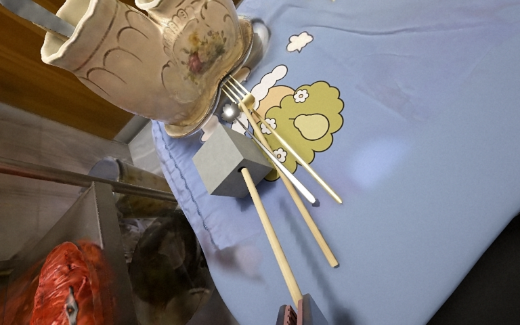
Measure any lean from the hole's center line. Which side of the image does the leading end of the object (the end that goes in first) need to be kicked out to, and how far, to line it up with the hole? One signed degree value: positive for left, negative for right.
9°
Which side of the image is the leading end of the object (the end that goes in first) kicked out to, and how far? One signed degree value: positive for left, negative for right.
-9°
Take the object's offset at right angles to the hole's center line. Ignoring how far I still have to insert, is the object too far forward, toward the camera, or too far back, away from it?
It's too far forward.
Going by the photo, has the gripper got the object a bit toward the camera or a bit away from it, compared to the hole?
A bit toward the camera, 13.4 mm.
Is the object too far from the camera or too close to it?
Too close to the camera, by 13.4 mm.
